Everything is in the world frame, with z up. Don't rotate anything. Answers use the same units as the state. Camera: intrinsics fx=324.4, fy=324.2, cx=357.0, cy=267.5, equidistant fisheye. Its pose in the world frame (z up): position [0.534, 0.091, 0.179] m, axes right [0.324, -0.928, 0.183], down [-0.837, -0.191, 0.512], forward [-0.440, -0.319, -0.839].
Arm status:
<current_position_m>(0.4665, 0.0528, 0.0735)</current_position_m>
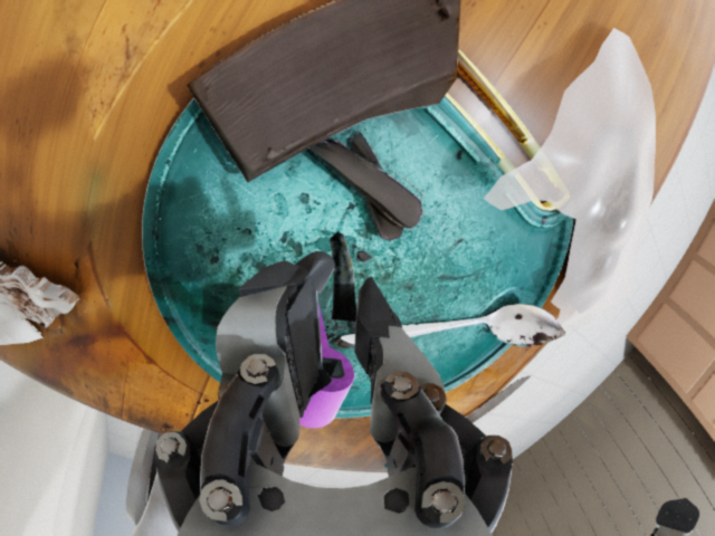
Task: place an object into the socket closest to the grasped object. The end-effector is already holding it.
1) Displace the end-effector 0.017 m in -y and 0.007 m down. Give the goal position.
(0.4665, 0.0358, 0.0665)
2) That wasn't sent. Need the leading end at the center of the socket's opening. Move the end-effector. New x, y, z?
(0.4361, 0.0530, 0.0740)
